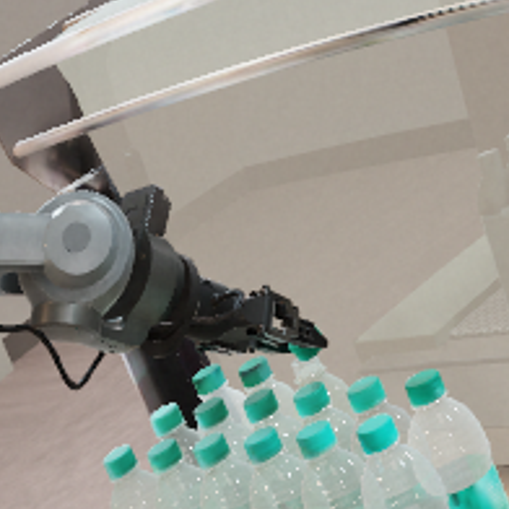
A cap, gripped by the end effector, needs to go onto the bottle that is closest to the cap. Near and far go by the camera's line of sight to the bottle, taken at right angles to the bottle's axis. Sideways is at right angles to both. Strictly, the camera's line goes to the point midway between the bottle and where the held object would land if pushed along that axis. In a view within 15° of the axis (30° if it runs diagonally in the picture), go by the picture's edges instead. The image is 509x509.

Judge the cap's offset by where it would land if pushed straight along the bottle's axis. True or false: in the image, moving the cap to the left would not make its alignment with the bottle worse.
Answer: True
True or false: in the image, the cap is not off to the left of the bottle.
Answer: True
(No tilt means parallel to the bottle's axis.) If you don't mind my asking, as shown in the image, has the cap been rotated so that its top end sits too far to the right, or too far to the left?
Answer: Its top end sits 15.8° too far to the left.
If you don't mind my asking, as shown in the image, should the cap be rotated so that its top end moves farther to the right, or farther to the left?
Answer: Its top end should move 15.8° farther to the right.
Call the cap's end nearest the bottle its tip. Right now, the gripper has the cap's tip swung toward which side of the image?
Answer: Right
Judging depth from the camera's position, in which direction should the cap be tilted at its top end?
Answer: Away from the camera's position
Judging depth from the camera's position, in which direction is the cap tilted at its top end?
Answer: Toward the camera's position
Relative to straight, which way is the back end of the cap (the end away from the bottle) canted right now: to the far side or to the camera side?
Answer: Camera side
